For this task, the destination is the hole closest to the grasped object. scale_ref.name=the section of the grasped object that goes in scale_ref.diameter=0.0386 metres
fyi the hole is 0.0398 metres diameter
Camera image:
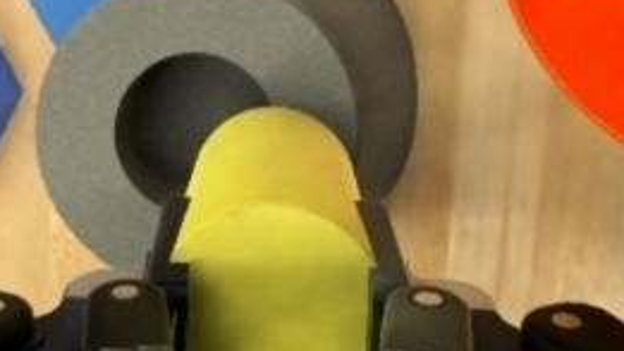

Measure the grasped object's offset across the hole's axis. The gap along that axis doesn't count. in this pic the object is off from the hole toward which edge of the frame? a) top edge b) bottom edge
b
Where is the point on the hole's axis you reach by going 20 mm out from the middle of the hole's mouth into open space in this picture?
(188, 150)
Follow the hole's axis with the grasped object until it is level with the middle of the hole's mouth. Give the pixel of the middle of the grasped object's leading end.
(273, 180)
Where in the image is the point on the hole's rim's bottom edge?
(195, 215)
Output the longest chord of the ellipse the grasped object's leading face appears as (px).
162 px
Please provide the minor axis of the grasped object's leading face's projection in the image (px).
156 px
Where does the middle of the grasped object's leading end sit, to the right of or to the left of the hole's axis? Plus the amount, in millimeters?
Right, 18.9 mm
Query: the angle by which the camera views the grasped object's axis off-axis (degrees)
16°
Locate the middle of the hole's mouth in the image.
(195, 134)
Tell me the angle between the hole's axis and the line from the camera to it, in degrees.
11°
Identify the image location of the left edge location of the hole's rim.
(113, 133)
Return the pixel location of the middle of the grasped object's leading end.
(273, 186)
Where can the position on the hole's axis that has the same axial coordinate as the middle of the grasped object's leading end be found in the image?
(193, 138)
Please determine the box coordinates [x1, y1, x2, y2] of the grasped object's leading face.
[193, 106, 354, 264]
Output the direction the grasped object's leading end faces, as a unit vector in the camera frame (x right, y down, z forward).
[0.07, -0.15, 0.99]
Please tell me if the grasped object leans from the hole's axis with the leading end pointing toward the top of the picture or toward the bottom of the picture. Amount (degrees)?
Up, 3°
